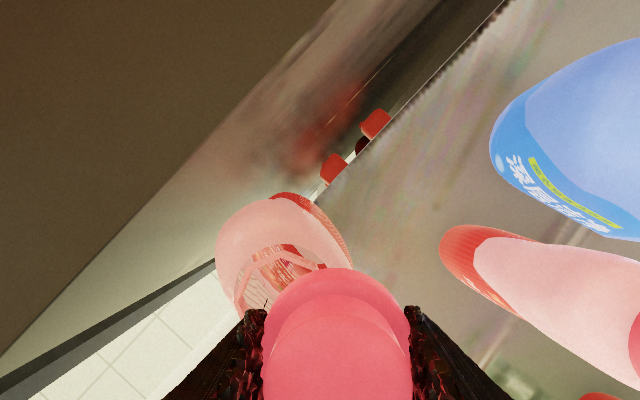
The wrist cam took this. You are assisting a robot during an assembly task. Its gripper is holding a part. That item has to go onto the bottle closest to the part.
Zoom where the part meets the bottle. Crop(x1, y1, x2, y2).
crop(160, 40, 520, 400)
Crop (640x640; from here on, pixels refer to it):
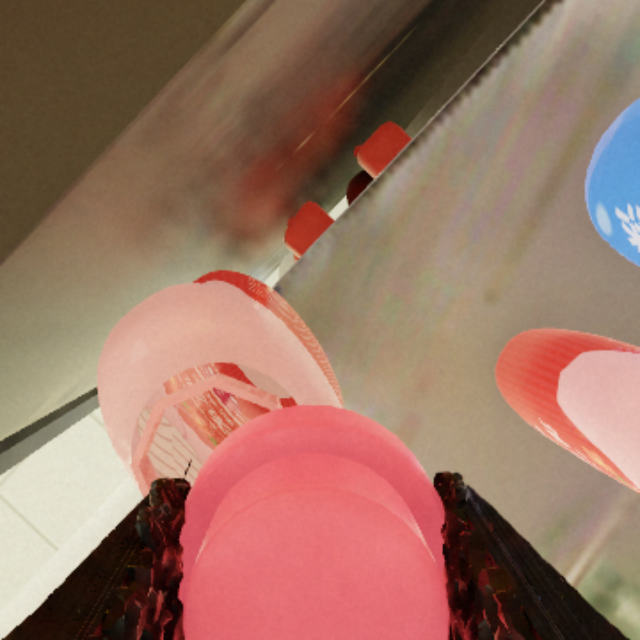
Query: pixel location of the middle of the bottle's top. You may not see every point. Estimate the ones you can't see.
(215, 464)
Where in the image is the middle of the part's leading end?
(312, 533)
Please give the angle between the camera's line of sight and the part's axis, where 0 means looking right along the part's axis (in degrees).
19°
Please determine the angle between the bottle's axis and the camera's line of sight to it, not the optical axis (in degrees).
16°
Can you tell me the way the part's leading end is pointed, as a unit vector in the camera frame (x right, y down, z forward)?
[0.03, 0.01, 1.00]
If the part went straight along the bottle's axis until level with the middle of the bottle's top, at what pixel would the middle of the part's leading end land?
(307, 479)
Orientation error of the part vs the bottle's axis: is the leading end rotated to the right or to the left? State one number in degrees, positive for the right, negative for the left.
1
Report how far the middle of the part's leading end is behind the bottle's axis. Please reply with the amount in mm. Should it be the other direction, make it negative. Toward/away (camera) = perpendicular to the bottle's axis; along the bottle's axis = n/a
0.2
